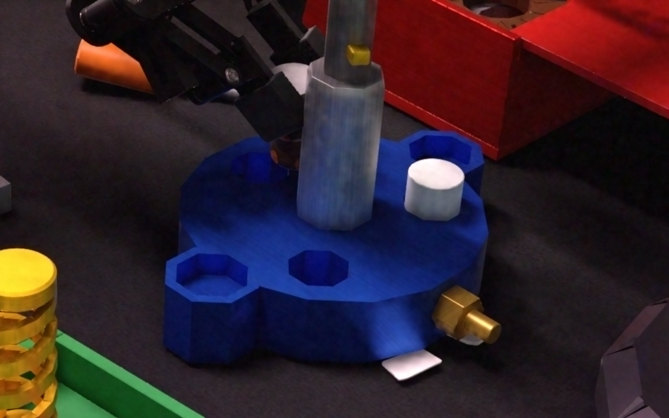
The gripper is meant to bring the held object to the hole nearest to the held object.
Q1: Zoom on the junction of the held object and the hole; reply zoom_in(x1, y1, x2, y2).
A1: zoom_in(160, 0, 400, 240)
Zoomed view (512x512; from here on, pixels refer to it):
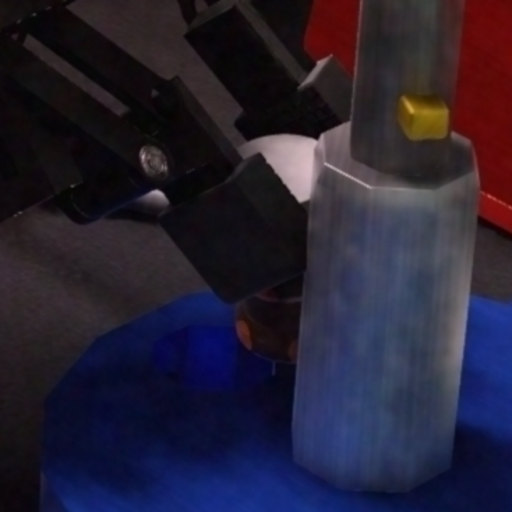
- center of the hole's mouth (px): x=214, y=358
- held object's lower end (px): x=295, y=331
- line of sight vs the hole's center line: 58°
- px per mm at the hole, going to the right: 6.5
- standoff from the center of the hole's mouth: 6 mm
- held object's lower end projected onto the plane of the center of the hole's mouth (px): x=293, y=362
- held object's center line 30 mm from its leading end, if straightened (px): x=309, y=160

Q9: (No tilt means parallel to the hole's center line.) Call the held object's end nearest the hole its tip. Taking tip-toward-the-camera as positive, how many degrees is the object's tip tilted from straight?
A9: -7 degrees

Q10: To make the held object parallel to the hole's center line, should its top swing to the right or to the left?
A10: right

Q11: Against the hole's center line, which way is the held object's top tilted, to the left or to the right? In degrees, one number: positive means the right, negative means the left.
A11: -8
